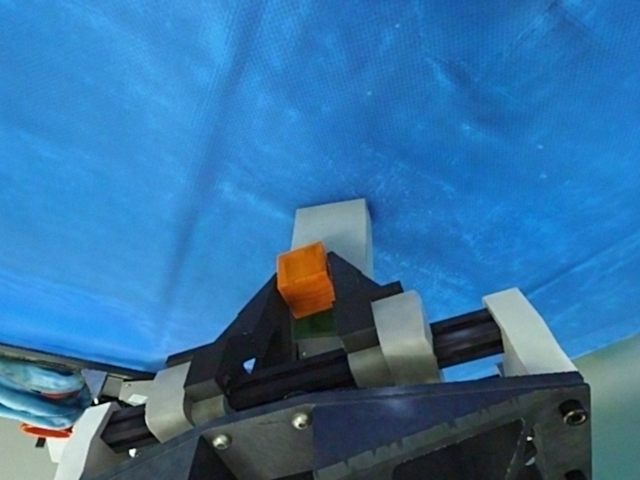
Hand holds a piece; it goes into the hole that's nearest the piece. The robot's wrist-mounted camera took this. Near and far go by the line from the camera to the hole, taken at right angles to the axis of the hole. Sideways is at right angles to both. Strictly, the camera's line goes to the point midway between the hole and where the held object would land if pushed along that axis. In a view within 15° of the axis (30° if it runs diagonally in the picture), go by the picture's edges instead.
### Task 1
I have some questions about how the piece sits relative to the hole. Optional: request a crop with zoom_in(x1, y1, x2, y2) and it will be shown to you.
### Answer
zoom_in(240, 230, 370, 360)
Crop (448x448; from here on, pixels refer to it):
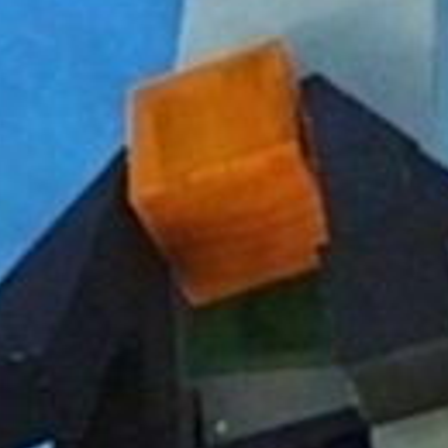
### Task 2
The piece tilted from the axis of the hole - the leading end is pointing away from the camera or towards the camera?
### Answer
Towards
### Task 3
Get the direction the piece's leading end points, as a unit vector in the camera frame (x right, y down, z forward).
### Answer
[0.33, 0.74, 0.59]
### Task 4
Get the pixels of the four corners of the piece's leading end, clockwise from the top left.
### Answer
(186, 193), (331, 145), (353, 258), (193, 308)
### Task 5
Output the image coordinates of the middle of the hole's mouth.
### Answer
(291, 274)
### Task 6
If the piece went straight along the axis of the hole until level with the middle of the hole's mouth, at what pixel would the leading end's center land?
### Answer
(272, 238)
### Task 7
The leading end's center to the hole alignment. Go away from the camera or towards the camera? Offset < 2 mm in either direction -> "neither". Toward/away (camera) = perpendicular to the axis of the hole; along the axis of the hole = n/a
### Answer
Towards
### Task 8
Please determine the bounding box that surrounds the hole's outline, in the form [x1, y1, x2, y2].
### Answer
[202, 194, 375, 358]
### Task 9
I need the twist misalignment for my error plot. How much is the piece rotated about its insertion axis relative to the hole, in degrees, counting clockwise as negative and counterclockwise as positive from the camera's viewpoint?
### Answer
12°
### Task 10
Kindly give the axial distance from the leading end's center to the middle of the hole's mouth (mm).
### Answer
4
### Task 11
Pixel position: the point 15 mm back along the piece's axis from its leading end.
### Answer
(231, 158)
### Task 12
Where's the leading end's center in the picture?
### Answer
(265, 223)
